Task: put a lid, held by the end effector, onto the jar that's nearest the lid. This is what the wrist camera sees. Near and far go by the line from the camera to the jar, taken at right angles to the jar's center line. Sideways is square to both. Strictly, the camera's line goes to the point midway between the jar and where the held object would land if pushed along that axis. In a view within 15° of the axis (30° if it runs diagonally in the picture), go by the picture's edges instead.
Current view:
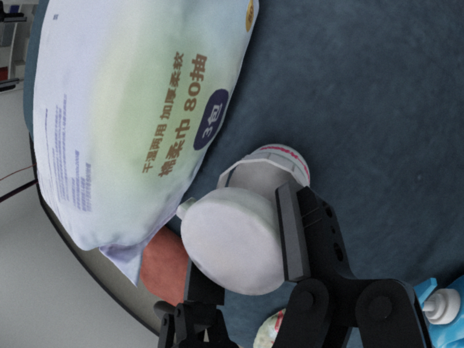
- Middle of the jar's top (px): [259, 207]
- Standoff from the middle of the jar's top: 15.1 mm
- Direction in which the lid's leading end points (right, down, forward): [0.48, -0.34, 0.81]

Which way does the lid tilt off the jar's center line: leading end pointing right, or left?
Right

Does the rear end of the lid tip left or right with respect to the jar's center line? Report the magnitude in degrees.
Left, 5°

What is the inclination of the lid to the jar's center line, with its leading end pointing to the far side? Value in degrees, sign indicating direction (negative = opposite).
-3
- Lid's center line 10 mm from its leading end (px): [231, 250]

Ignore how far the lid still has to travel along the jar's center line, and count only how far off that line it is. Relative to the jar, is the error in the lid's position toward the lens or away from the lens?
Away from the lens

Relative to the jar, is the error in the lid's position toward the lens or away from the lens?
Away from the lens
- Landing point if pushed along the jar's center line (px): [251, 221]
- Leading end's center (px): [241, 237]
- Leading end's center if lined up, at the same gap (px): [250, 223]
